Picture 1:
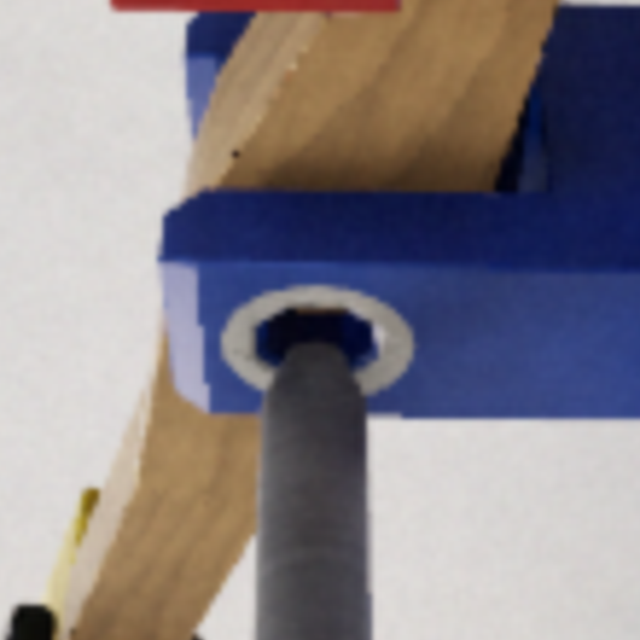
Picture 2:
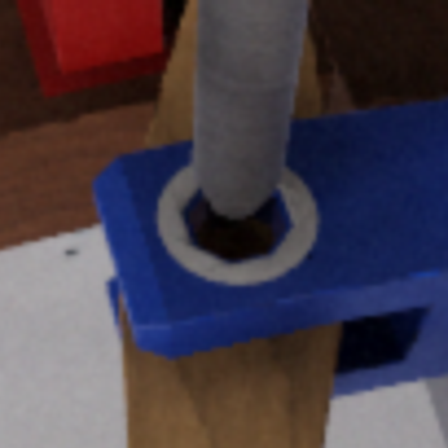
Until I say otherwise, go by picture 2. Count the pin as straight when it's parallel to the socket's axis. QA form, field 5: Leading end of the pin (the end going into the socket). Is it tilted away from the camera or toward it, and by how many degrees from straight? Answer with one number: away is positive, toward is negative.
-4°
